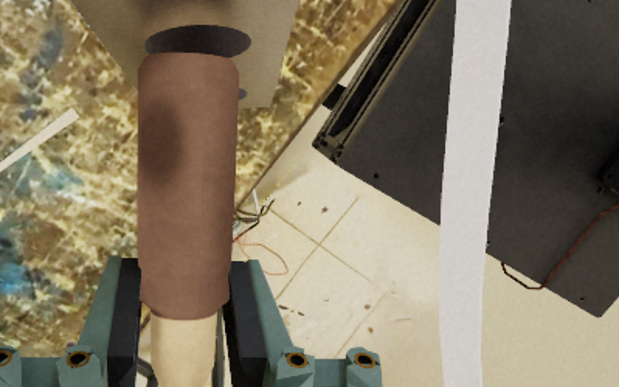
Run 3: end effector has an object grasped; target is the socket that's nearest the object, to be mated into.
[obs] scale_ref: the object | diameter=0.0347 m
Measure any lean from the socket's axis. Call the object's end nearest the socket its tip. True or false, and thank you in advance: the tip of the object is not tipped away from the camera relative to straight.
True
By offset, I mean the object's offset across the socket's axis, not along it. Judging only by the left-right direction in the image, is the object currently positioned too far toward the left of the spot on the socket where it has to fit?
Yes
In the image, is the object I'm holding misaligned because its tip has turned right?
Yes
